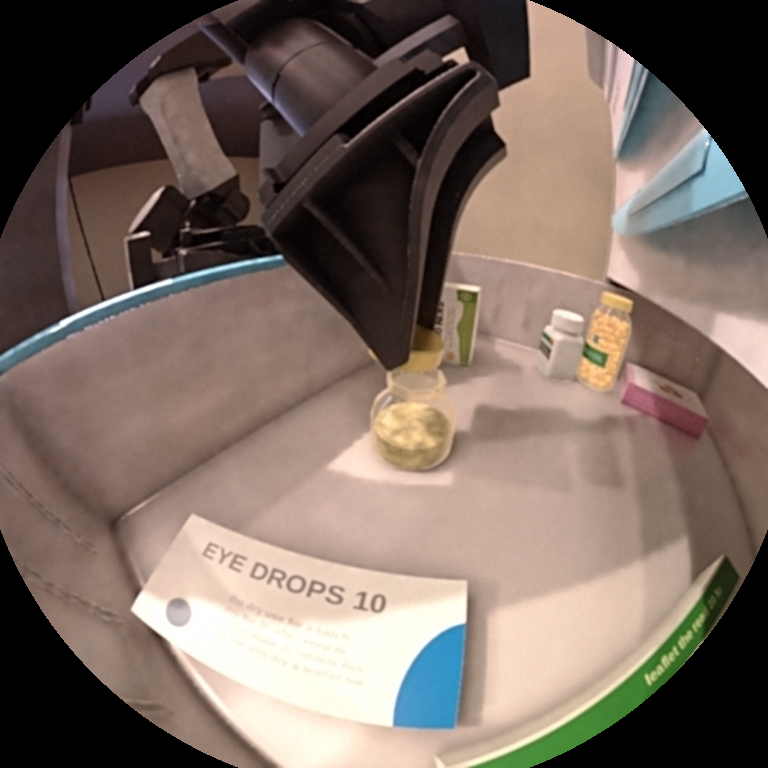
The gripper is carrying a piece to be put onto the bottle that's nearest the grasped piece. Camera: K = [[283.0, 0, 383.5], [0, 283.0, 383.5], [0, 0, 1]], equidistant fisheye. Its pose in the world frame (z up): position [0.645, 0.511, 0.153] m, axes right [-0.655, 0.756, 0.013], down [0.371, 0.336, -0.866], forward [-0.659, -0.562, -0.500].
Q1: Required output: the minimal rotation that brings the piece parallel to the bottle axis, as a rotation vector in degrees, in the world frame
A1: [8, 2, 0]
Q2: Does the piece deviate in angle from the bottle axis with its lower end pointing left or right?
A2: left
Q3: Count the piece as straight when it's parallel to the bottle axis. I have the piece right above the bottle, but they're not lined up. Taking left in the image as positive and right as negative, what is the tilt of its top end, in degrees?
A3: -8°
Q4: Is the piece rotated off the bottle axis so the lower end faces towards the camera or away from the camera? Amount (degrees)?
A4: away, 2 deg
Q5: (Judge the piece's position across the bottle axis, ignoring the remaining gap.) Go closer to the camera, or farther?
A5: Closer.
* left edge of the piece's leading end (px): x=369, y=346
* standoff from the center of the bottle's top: 11.3 mm
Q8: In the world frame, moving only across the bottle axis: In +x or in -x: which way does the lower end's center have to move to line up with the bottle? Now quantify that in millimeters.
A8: -x, 1.1 mm
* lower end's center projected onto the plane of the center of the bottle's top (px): x=404, y=372
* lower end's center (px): x=405, y=352
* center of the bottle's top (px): x=416, y=376
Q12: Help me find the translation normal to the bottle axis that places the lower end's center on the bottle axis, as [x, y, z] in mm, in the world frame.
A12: [-1.1, 7.4, 0.0]
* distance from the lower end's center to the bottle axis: 7.5 mm
